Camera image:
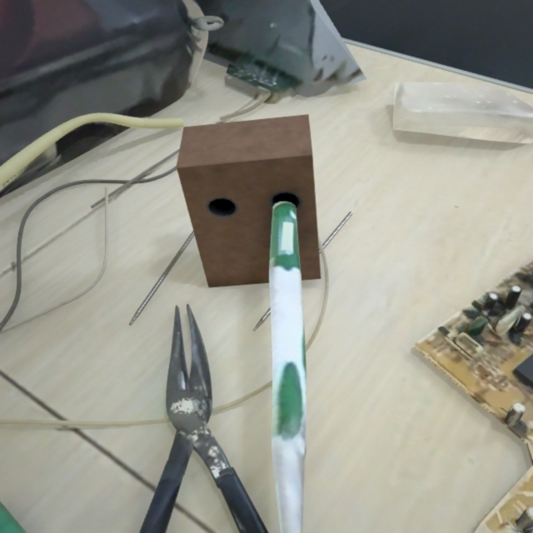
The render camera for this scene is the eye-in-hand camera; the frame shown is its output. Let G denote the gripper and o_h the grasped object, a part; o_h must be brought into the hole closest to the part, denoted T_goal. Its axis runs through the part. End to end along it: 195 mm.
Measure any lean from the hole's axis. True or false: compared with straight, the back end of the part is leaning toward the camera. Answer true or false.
false

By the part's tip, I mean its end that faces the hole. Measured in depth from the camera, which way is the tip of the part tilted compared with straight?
Toward the camera

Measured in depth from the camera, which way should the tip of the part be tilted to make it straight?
Away from the camera

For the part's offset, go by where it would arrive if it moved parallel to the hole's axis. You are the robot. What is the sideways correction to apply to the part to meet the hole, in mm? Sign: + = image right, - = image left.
+0.7 mm

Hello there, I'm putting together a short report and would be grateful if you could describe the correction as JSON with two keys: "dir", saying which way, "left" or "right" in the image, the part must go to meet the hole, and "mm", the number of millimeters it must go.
{"dir": "right", "mm": 0.7}

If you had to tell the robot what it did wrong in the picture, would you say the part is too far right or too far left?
I'd say it's too far left.

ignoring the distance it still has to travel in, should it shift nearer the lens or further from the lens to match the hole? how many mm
nearer the lens, 2.1 mm

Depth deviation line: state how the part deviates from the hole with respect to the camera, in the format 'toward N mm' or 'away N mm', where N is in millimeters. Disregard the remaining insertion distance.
away 2.1 mm

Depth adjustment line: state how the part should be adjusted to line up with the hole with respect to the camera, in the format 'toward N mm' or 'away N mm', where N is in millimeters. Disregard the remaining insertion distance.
toward 2.1 mm
